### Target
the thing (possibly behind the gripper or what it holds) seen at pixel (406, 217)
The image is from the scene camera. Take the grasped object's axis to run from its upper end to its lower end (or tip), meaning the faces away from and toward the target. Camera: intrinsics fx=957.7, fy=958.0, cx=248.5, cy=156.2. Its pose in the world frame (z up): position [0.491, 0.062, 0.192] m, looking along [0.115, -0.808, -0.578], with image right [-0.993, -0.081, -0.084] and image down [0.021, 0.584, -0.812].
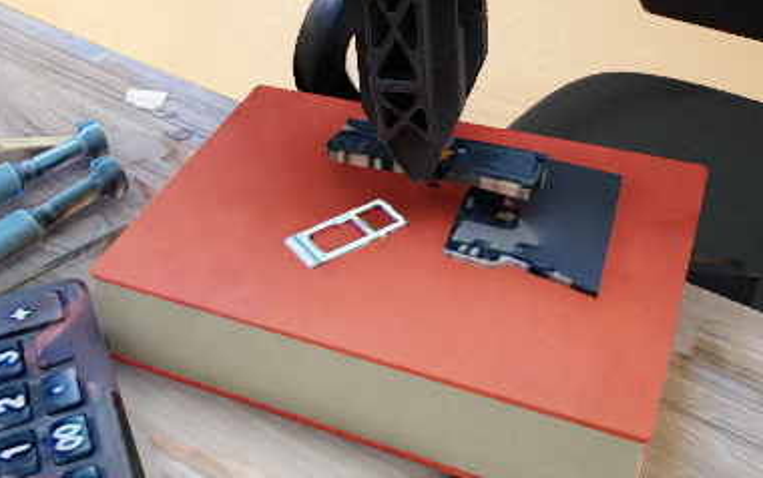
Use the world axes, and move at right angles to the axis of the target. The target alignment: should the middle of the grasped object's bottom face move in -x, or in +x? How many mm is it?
+x, 8.8 mm

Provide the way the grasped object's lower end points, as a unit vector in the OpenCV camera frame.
[0.07, 0.82, 0.56]

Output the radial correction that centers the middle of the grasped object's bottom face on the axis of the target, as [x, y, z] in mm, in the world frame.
[8.8, 9.9, 0.0]

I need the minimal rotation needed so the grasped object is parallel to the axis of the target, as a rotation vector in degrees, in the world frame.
[-1, 1, 0]

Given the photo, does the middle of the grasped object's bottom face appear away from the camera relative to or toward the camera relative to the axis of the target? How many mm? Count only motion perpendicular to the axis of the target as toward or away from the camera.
away, 10.5 mm

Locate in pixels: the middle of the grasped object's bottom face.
[433, 161]

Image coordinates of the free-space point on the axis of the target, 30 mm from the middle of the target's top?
[407, 137]

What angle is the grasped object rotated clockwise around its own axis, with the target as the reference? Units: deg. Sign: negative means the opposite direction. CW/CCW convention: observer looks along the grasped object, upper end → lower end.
-1

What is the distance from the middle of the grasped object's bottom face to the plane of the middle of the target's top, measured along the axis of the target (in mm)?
14.1 mm

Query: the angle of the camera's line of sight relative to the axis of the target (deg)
51°

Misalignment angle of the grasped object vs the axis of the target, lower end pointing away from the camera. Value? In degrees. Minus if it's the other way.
-1

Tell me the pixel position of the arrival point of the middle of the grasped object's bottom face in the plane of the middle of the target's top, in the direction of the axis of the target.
[432, 197]

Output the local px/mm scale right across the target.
3.3
